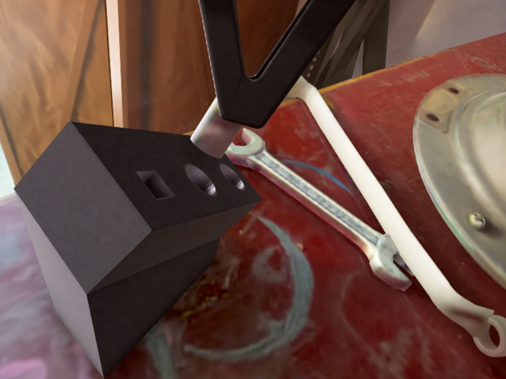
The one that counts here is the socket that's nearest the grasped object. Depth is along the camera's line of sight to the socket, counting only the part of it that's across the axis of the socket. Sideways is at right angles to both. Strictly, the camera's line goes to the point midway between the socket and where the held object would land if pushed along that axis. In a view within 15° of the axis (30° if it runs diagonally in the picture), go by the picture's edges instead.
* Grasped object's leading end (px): [206, 147]
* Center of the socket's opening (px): [201, 179]
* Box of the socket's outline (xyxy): [185, 164, 215, 194]
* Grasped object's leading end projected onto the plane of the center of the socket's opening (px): [190, 163]
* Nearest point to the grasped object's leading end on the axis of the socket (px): [217, 163]
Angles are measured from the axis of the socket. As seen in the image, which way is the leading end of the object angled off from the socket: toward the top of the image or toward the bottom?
bottom
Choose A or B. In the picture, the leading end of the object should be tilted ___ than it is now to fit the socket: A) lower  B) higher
B
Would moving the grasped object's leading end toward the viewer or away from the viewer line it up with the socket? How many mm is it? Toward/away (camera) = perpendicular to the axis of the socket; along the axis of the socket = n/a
Toward, 4.4 mm
